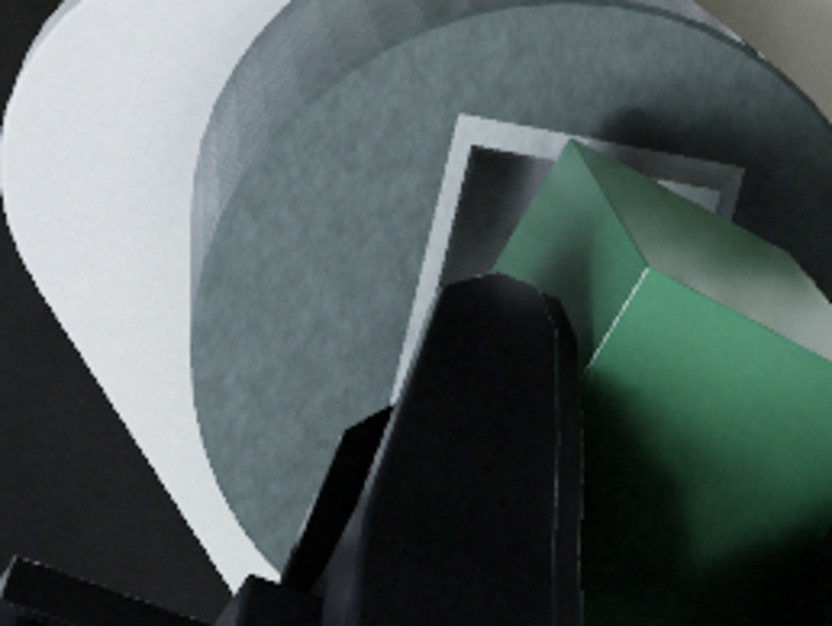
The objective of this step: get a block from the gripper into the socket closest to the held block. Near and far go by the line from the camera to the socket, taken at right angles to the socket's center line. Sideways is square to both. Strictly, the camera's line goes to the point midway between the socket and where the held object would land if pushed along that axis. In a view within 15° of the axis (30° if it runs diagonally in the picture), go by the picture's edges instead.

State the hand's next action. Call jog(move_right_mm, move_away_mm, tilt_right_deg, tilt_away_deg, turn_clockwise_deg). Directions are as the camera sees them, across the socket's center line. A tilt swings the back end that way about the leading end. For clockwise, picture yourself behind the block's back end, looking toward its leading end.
jog(-2.2, 2.1, 2, 1, -17)
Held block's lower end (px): [582, 359]
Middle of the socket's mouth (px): [552, 347]
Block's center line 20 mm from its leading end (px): [621, 447]
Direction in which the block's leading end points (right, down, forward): [-0.12, -0.20, 0.97]
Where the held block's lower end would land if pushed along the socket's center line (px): [563, 321]
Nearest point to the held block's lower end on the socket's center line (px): [571, 386]
